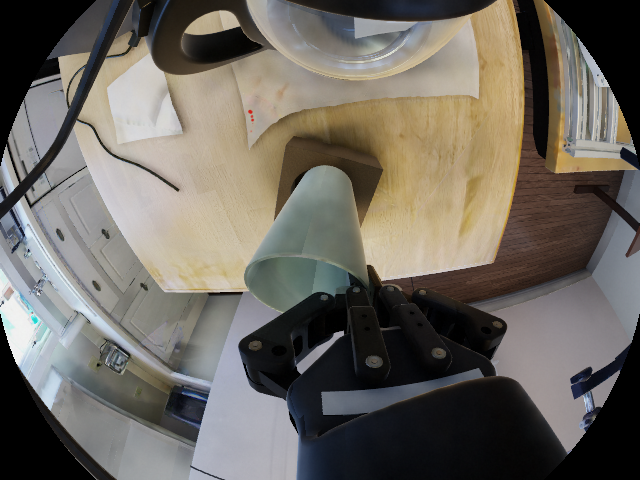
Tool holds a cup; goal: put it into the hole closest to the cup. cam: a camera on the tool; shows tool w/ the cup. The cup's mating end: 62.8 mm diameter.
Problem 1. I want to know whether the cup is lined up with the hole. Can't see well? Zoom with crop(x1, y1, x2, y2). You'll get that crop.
crop(220, 90, 470, 340)
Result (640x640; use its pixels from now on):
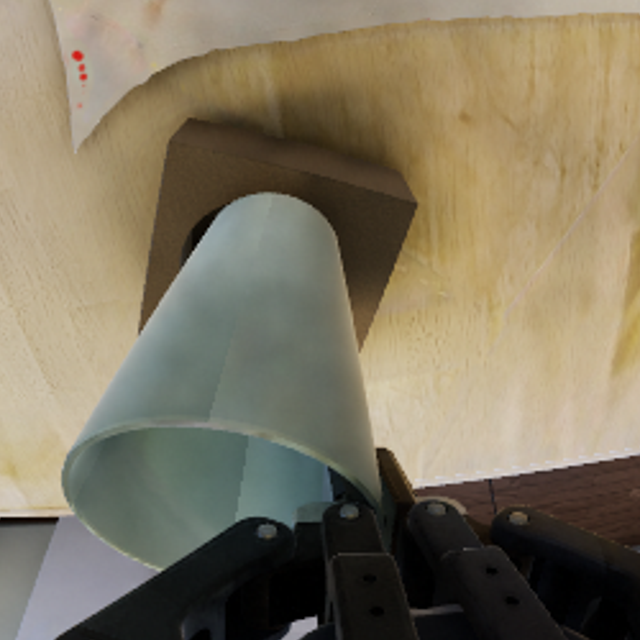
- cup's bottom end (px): (272, 249)
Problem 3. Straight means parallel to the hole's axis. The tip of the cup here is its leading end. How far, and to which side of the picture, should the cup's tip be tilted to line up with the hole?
3° to the left
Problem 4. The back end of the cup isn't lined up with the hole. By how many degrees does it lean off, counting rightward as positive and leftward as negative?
-3°
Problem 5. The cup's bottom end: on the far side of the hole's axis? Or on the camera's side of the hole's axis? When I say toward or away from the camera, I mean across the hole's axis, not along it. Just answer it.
camera's side
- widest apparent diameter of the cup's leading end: 131 px
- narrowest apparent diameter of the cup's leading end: 107 px
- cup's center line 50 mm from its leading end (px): (256, 329)
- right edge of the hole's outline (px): (328, 281)
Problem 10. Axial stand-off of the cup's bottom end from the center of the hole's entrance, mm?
Hard to tell from this far: probably 8 to 35 mm. A closer look would settle it.
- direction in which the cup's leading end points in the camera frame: [0.13, -0.73, 0.67]
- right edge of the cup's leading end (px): (337, 260)
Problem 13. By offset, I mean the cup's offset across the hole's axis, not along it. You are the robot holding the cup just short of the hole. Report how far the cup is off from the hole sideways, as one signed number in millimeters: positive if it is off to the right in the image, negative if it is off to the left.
+7 mm
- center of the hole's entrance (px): (254, 271)
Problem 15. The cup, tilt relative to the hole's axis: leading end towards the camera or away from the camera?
towards
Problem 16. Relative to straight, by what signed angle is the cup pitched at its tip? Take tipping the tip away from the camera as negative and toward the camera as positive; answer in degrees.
+10°
